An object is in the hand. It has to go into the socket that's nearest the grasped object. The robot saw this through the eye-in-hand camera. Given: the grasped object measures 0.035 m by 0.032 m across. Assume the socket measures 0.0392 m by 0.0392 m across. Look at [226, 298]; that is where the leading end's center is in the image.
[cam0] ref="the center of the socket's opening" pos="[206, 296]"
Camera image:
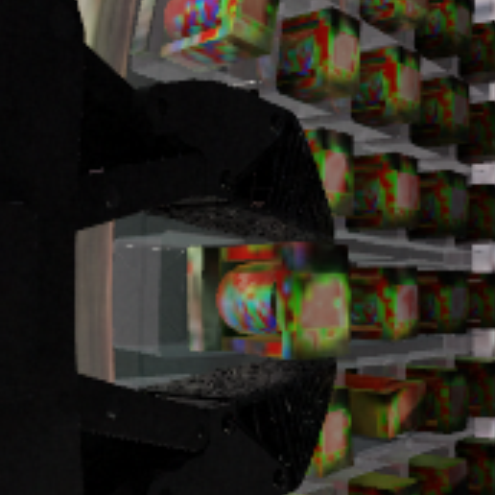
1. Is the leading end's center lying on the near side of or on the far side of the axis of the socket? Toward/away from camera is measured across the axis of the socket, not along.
Far side

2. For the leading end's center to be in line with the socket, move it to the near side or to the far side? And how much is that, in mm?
4.8 mm to the near side

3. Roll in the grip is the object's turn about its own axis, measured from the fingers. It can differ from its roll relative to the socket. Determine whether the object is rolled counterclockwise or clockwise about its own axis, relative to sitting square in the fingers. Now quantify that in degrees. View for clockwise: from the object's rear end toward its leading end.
0°

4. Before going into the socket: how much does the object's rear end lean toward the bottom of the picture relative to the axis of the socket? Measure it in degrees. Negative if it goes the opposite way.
0

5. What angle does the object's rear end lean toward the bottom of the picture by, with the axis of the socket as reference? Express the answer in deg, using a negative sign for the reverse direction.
0

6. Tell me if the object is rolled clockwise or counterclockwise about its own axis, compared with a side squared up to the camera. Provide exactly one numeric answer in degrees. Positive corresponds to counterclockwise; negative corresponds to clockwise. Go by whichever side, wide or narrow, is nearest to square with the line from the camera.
2

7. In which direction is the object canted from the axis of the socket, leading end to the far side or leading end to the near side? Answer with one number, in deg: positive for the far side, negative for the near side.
11

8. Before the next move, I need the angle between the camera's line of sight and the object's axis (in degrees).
32

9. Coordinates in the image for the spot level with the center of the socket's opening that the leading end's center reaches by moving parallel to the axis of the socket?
[217, 297]

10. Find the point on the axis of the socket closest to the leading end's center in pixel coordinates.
[215, 297]

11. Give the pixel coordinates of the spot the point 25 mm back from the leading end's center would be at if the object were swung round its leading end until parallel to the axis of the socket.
[278, 300]
